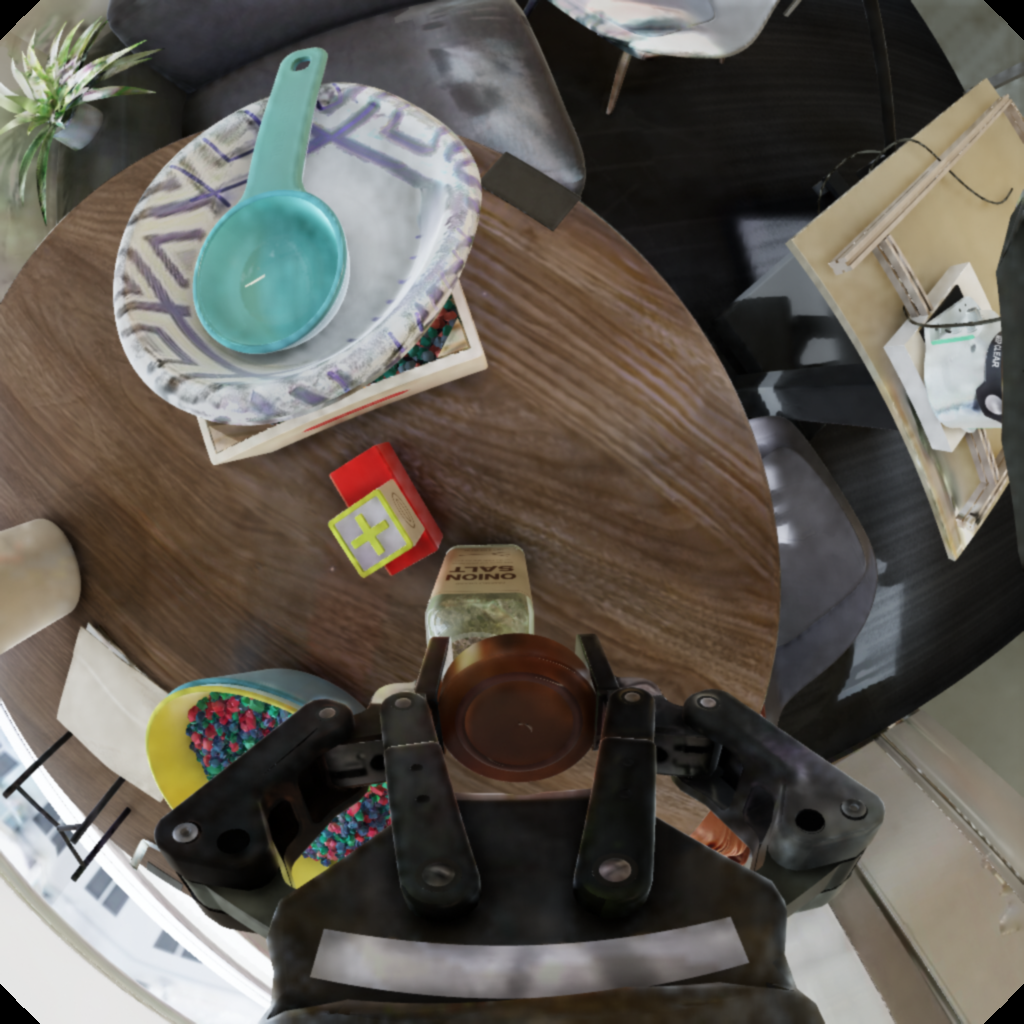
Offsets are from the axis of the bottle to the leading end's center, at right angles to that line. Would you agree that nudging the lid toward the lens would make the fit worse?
Yes
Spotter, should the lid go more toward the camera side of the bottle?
No
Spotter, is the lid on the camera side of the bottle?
Yes
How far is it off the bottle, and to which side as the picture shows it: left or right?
13 mm to the right
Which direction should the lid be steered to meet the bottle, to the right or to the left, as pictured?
It should be steered to the left.
